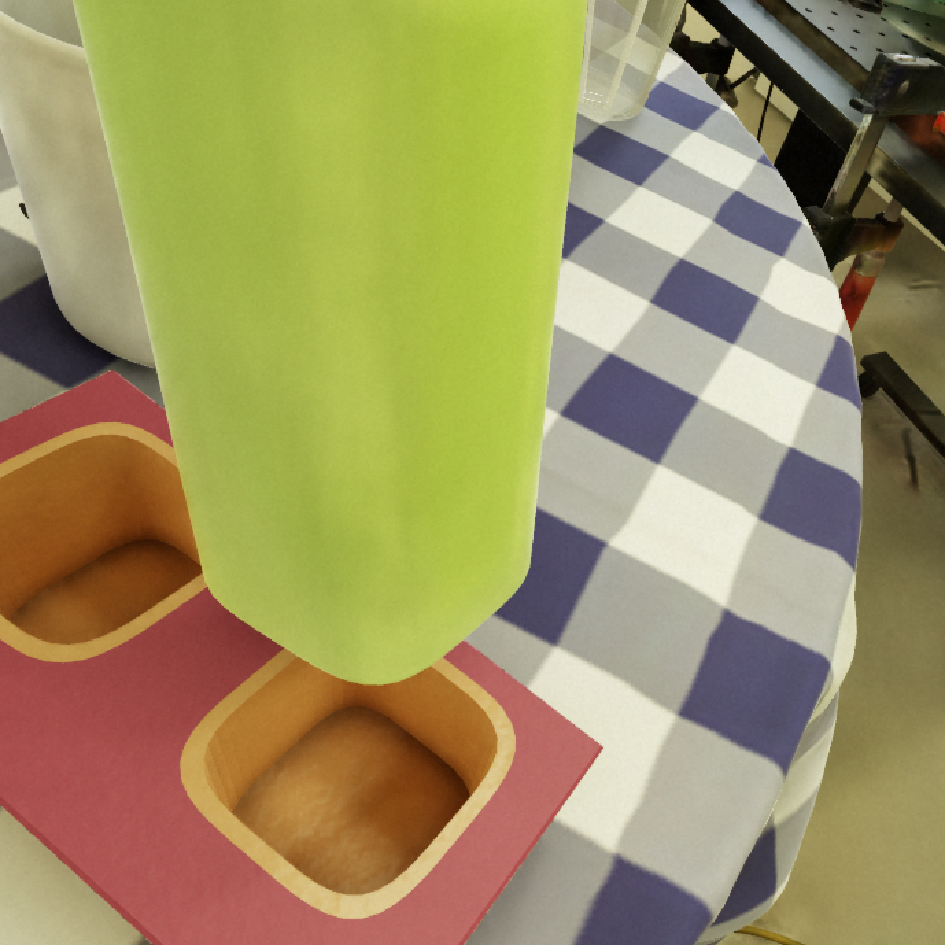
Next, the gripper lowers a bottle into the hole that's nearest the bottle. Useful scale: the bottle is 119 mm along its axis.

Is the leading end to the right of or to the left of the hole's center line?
right

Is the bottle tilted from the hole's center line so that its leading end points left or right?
right

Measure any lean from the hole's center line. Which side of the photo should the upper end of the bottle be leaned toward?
The right.

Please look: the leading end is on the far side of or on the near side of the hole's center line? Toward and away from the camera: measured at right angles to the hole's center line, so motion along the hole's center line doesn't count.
far side

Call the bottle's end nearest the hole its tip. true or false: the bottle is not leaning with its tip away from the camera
true

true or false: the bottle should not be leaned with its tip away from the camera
false

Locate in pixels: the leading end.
(377, 575)

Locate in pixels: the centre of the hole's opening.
(359, 747)

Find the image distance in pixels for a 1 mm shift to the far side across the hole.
5.5

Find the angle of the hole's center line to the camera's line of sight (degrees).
21 degrees

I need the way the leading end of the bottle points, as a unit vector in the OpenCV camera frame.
[-0.17, 0.78, 0.61]

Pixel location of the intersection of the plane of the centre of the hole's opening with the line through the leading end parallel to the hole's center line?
(371, 666)
